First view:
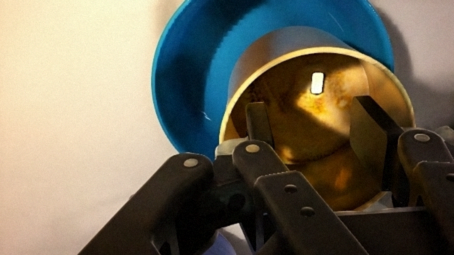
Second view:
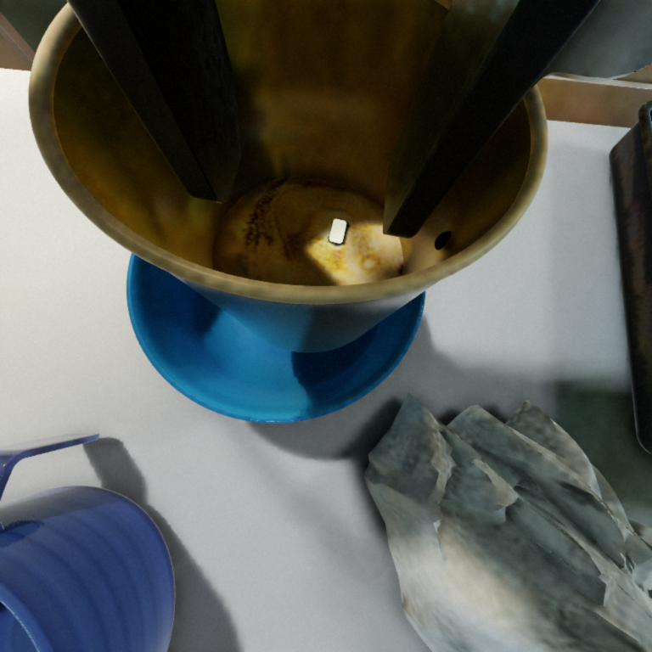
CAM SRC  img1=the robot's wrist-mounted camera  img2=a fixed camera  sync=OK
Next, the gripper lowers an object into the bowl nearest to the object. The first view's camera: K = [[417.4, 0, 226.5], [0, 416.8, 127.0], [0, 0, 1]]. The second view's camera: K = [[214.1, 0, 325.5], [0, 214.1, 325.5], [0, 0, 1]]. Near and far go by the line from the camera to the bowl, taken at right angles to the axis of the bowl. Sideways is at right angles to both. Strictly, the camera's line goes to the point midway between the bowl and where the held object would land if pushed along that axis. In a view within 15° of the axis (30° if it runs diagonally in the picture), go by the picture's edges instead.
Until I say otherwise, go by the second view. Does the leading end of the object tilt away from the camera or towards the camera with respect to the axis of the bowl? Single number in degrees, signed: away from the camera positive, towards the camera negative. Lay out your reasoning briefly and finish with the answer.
If it were straight, the object would be seen about 28° from end-on
It's seen about 30° from end-on
Its back end leans 30 - 28 = 2° away from the camera, so its leading end points towards the camera
=> -2

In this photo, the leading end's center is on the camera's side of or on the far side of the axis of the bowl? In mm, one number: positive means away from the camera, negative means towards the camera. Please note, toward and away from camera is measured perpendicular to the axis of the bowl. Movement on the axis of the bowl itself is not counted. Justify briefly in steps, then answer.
The second view: leading end at [310, 269], bowl at [284, 265]
The first view: leading end at [294, 93], bowl at [272, 91]
Let g be the gap along the axis, d the offset away from the second view's camera, and s the offset to the right in the second view
s ≈ 9.8 mm
In the second view it looks -3.4 mm out along the axis: 0.49 g + 0.86 d - 0.1 s = -3.4
In the first view it looks 4.1 mm out along the axis: 0.38 g - 0.92 d - 0.04 s = 4.1
Solving: g = 2.1 mm, d = -4.0 mm
=> -4.0
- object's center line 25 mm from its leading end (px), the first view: [302, 113]
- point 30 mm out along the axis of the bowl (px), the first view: [278, 117]
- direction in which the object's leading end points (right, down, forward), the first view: [0.00, -0.42, 0.91]
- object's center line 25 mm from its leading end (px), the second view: [310, 224]
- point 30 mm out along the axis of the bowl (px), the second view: [271, 208]
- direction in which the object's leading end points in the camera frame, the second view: [-0.08, 0.26, 0.96]
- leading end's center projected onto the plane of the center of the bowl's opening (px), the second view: [310, 272]
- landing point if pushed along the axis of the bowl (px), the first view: [293, 92]

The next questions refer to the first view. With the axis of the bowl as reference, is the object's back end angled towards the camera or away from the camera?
towards

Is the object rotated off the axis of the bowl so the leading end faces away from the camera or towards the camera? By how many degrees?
2° away
